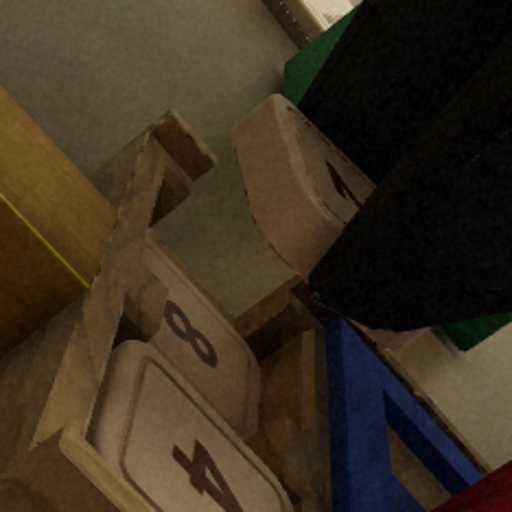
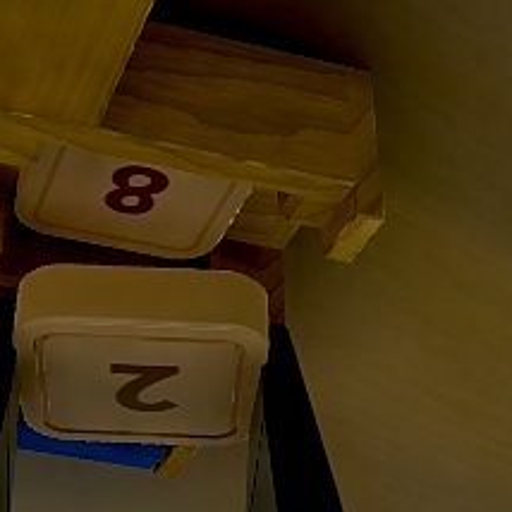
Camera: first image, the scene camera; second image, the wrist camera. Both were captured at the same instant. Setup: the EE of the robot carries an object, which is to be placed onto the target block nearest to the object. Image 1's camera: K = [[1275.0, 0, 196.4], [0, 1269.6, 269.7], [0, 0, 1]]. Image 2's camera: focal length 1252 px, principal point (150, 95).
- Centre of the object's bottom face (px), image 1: (311, 238)
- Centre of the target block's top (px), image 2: (136, 192)
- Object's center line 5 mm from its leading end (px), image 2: (141, 369)
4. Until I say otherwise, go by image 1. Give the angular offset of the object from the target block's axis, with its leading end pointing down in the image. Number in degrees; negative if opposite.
1
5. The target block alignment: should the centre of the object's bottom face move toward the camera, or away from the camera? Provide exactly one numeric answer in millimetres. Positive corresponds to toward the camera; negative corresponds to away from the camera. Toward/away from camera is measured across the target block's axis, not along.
2
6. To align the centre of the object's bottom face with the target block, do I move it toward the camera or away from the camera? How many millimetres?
2 mm toward
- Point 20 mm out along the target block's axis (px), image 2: (128, 331)
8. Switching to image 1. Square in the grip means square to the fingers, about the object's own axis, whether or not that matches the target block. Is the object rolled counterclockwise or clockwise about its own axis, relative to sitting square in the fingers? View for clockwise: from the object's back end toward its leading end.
Counterclockwise
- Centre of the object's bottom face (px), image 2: (143, 331)
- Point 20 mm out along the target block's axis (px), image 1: (313, 244)
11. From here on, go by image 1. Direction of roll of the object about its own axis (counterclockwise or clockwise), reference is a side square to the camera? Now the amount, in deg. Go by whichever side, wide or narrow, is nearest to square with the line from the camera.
34° counterclockwise
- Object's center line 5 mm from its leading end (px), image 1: (342, 214)
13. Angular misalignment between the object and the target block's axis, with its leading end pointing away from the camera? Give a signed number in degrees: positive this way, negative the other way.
1
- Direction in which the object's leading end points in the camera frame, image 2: [0.04, -0.75, 0.66]
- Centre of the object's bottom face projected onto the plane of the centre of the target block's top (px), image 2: (149, 193)
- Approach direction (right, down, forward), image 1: [-0.76, 0.58, 0.31]
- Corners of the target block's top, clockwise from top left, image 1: (131, 215), (264, 359), (258, 468), (101, 303)
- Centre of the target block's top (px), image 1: (191, 334)
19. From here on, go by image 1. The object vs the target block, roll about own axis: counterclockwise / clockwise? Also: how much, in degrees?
16° counterclockwise
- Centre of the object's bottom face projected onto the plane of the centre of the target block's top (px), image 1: (191, 327)
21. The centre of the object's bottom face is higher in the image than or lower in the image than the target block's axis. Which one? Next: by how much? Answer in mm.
1 mm higher
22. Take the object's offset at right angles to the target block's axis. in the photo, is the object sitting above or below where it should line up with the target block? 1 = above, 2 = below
1
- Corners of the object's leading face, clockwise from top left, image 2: (15, 259), (271, 269), (253, 394), (31, 385)
